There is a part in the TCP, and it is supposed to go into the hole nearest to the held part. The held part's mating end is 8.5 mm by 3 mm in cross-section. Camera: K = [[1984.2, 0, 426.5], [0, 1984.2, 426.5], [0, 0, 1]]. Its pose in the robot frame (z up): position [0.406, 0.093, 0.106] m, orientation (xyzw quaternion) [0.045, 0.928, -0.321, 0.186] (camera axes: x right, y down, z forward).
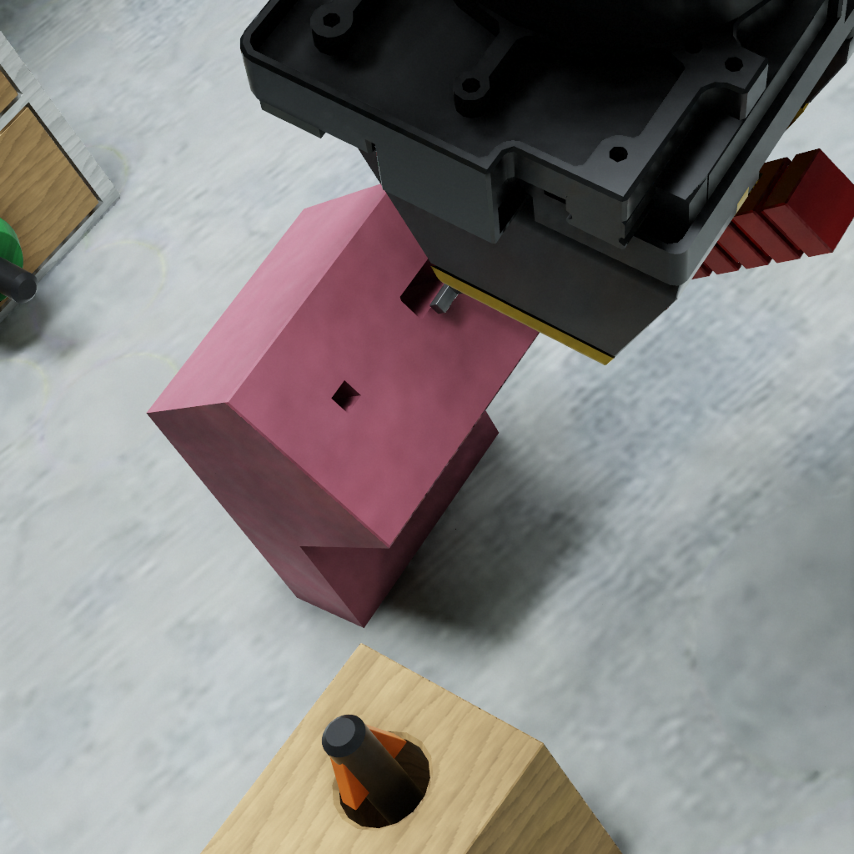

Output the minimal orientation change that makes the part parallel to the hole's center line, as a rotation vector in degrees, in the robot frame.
[0, 0, -1]
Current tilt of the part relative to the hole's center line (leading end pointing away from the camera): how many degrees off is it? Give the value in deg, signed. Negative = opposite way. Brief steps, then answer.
If it were straight, the part would be seen about 30° from end-on
It's seen about 30° from end-on
Its rear end leans 30 - 30 = 0°
So: 0
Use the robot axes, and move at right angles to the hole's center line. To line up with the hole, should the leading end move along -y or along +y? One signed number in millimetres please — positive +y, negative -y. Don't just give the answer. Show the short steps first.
Move down in the image ≈ -2.3 mm, along [0.03, 0.72, -0.69]
Move farther from the camera ≈ -3.6 mm, along [-0.68, -0.49, -0.54]
y: -2.3 × 0.72 + -3.6 × -0.49 = 0.1 mm
So: 0.1
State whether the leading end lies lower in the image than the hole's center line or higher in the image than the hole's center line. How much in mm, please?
2.3 mm lower
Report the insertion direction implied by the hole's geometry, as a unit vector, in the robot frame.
[0.73, -0.49, -0.48]
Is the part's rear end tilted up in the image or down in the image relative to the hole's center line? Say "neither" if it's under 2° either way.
neither
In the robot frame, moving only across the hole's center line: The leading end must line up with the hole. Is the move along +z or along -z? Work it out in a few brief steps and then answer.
Move down in the image ≈ -2.3 mm, along [0.03, 0.72, -0.69]
Move farther from the camera ≈ -3.6 mm, along [-0.68, -0.49, -0.54]
z: -2.3 × -0.69 + -3.6 × -0.54 = 3.5 mm
So: +z
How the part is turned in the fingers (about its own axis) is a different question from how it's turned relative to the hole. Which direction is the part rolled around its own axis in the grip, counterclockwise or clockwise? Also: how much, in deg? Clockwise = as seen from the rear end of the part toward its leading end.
2° counterclockwise
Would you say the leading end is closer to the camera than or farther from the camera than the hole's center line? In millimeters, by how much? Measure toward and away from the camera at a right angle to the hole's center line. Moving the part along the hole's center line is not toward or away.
3.6 mm farther
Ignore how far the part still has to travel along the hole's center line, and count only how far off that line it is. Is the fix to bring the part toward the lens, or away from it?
Toward the lens, 3.6 mm.
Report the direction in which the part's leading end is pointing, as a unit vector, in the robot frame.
[0.74, -0.48, -0.48]
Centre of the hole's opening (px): (426, 287)
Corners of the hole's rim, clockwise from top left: (431, 254), (453, 276), (421, 320), (398, 298)
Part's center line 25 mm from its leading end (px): (505, 281)
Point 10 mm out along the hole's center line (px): (449, 282)
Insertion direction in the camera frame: [-0.48, 0.04, 0.88]
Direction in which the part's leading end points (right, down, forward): [-0.48, 0.05, 0.87]
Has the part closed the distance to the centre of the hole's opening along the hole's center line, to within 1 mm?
Yes
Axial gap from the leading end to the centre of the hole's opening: 0.4 mm
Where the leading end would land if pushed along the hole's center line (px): (443, 295)
